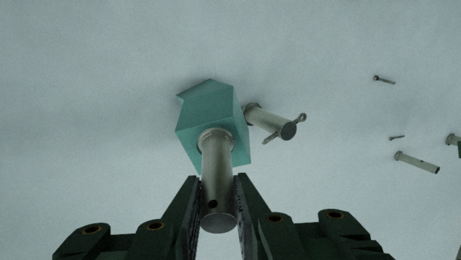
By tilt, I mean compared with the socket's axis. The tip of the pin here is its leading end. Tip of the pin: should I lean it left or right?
Right.
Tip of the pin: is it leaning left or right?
Left.
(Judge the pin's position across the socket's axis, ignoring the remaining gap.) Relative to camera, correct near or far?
Far
